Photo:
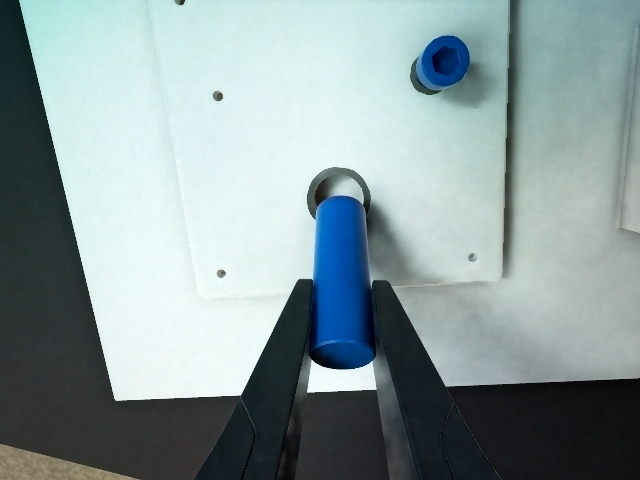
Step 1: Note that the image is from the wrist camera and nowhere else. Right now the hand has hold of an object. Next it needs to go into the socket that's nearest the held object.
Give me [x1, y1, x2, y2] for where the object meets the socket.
[110, 40, 480, 410]
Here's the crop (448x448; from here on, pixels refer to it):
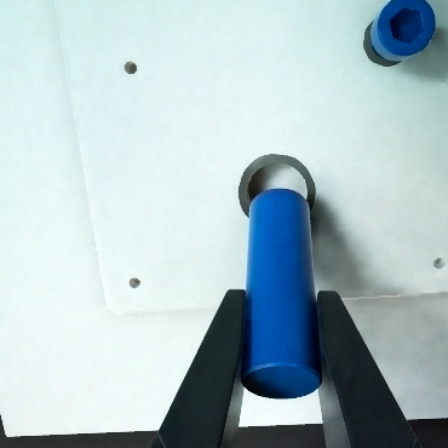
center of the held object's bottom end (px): (279, 209)
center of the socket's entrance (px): (276, 193)
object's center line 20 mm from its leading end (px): (280, 267)
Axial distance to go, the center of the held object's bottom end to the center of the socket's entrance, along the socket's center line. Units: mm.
Can't tell exactly when looking along the axis: probably 3 to 17 mm. A side view would settle it.
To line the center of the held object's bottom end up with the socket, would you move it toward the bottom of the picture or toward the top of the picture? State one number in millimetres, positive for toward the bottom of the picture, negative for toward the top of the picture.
-3.3
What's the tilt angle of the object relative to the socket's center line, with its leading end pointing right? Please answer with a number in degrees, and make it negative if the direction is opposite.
-1
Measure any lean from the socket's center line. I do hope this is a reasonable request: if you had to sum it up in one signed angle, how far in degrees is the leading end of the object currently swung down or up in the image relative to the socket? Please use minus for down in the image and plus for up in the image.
+35°
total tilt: 35 degrees
